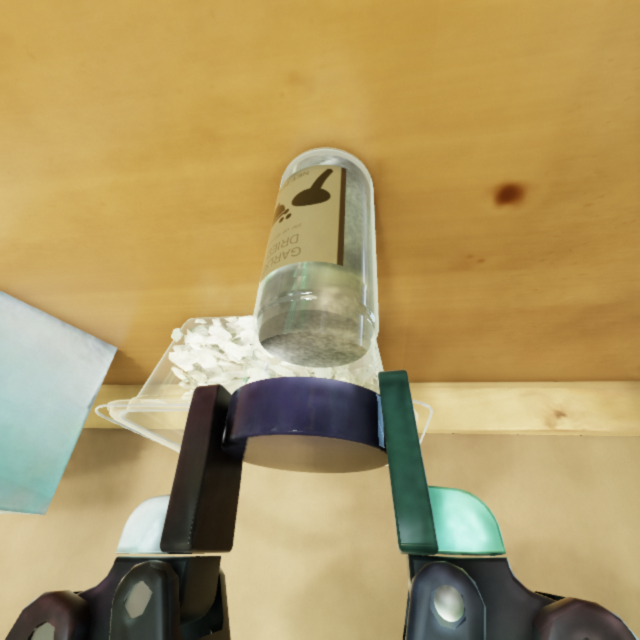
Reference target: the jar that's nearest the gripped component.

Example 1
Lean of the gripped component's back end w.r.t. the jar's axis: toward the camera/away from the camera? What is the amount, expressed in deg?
away, 1°
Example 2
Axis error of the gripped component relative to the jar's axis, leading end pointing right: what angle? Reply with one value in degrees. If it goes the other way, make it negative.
0
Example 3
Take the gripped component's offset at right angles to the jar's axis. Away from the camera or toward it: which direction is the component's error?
Toward the camera.
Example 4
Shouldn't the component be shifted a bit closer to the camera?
No
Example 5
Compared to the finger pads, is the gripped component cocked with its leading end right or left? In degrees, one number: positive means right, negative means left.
3
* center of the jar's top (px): [314, 342]
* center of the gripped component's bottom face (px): [310, 409]
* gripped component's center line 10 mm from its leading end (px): [307, 445]
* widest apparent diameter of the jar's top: 113 px
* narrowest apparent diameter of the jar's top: 57 px
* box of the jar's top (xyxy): [258, 309, 371, 368]
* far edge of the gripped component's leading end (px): [308, 431]
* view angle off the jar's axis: 60°
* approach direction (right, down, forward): [0.06, -0.83, 0.56]
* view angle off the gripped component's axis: 71°
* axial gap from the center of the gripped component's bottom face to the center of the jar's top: 23 mm
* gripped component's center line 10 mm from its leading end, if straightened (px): [307, 445]
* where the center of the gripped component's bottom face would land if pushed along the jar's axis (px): [316, 338]
